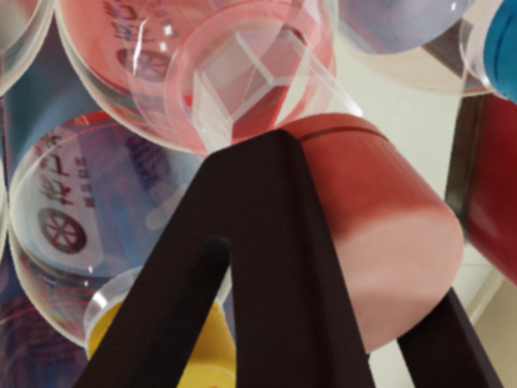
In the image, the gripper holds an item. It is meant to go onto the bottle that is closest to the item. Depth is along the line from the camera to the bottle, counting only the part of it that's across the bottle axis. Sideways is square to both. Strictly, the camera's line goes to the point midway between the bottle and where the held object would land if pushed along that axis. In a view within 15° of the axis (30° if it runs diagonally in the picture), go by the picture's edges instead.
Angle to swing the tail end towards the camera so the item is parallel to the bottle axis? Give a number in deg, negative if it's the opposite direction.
5
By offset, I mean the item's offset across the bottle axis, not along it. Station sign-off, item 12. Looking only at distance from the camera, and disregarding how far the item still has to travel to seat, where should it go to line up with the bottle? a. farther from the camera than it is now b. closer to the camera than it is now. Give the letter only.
b
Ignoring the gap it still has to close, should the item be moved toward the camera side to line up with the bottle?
Yes
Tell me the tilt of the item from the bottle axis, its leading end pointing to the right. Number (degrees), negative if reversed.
-1
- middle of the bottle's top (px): (291, 143)
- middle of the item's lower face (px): (305, 197)
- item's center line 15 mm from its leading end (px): (353, 266)
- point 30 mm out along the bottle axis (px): (382, 272)
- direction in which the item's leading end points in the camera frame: [-0.38, -0.62, 0.68]
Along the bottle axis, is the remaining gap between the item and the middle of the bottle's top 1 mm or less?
no
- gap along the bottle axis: 8 mm
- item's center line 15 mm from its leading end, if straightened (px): (347, 263)
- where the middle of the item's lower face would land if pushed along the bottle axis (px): (286, 169)
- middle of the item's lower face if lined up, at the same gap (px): (311, 171)
